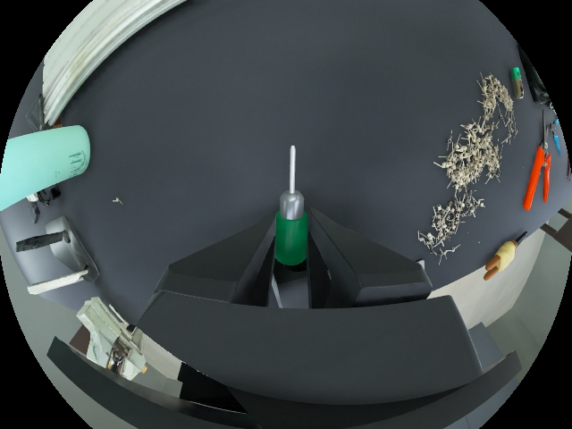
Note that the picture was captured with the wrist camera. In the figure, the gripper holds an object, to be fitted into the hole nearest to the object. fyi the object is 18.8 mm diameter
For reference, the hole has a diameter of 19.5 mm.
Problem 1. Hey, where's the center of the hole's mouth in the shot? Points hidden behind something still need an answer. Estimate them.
(299, 260)
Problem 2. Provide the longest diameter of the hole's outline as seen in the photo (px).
34 px
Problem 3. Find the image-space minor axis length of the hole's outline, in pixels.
20 px
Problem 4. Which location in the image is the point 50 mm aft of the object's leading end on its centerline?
(292, 170)
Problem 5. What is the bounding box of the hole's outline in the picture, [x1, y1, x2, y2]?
[282, 251, 317, 271]
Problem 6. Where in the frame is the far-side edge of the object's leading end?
(289, 246)
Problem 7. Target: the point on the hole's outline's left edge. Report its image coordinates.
(282, 263)
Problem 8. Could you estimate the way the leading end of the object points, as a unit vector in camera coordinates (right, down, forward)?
[-0.01, 0.90, 0.43]
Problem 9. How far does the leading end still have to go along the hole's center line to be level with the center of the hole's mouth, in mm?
1 mm
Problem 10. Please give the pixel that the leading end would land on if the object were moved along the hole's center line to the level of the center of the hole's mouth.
(290, 257)
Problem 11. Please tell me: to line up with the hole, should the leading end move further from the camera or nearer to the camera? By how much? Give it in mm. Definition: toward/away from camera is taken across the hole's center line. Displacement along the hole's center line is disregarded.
nearer, 4 mm
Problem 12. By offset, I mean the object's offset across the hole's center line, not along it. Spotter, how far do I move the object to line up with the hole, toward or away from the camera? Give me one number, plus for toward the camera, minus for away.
+4 mm
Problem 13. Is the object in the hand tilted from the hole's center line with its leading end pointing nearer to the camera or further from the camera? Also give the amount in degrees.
further, 3°
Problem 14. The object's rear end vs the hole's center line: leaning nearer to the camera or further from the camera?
nearer
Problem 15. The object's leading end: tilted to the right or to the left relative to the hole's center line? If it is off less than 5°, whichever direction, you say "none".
left
